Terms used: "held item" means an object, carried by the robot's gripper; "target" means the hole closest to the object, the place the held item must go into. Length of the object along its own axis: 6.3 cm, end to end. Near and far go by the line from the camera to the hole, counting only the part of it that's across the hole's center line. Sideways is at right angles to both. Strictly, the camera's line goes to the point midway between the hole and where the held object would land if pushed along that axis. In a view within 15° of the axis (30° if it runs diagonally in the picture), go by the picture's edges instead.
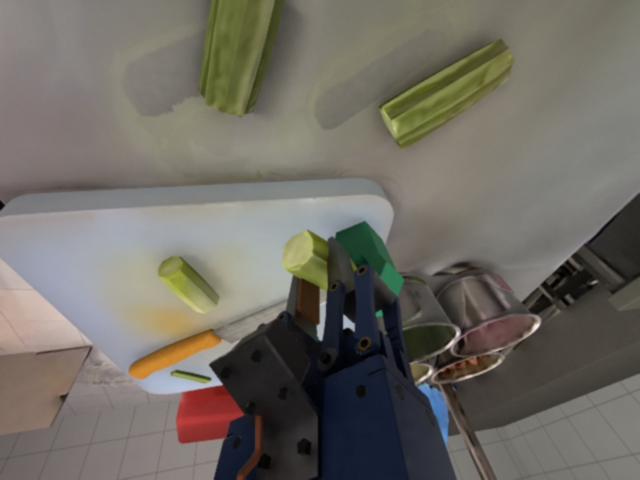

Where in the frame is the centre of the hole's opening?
(351, 272)

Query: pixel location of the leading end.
(343, 277)

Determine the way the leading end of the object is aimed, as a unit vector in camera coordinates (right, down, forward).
[0.56, 0.41, 0.72]

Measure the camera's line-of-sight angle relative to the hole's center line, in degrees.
41°

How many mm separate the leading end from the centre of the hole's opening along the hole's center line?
4.5 mm

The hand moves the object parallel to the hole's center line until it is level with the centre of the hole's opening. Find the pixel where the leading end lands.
(346, 279)

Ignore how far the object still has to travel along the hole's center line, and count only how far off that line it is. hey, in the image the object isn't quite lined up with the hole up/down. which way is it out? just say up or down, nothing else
down

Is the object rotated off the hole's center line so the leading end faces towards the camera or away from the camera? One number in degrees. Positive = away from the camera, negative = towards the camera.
6

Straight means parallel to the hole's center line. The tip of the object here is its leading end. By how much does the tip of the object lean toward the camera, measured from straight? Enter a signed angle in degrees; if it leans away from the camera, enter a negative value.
-6°

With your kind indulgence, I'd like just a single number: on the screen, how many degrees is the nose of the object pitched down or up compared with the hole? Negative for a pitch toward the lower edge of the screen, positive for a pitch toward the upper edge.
+3°
